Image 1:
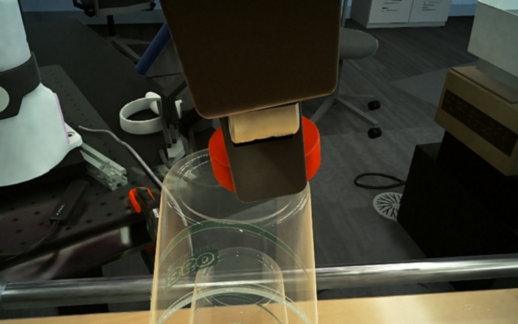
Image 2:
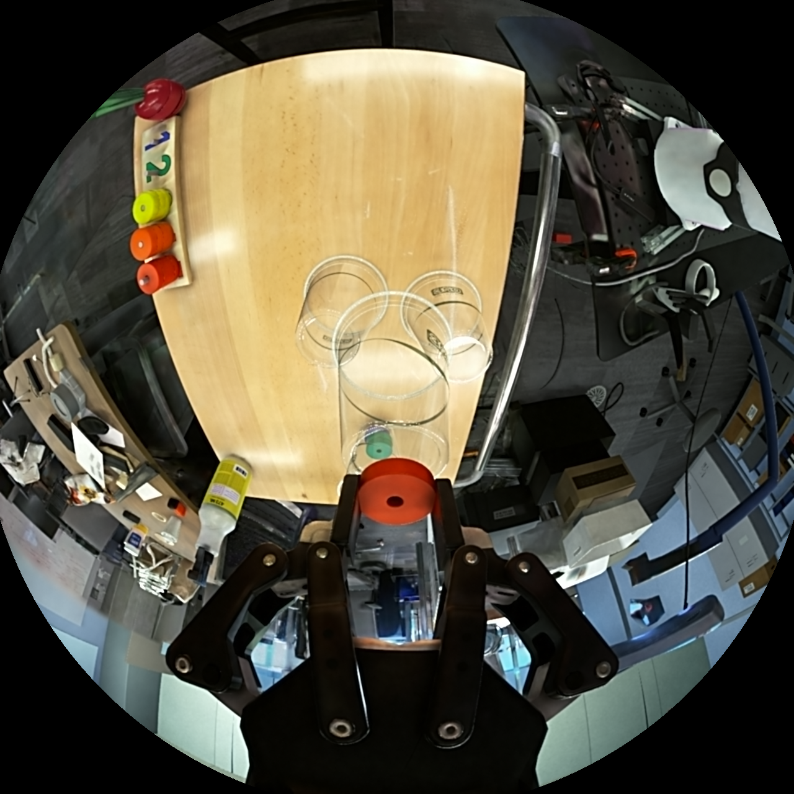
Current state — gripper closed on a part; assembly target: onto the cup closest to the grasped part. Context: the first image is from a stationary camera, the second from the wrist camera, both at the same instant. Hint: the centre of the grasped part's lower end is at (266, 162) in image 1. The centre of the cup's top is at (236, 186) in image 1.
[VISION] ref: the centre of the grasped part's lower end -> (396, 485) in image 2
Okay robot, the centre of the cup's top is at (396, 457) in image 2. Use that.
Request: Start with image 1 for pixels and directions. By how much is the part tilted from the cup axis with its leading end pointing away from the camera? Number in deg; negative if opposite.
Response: 3
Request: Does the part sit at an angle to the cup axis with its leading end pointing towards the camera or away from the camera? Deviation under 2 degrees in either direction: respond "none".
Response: away
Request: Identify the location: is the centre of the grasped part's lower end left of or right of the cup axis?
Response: right
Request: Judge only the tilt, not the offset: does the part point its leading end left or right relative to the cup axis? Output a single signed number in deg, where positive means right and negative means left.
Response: 9
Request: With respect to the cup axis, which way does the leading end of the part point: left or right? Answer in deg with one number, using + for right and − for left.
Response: 9
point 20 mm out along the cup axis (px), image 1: (237, 137)
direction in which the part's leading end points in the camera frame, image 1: [0.12, 0.81, 0.57]
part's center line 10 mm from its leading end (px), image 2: (396, 501)
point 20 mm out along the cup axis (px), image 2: (397, 492)
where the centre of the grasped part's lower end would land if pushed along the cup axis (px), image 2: (396, 470)
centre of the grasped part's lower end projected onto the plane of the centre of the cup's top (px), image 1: (265, 185)
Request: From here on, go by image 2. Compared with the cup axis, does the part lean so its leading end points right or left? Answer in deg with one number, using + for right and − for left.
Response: 1
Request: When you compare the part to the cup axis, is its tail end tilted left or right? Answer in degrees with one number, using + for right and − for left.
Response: -1
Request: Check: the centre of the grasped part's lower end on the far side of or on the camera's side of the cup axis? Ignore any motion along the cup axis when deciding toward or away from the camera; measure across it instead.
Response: far side
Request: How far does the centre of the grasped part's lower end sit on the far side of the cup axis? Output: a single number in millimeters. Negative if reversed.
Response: 10.3
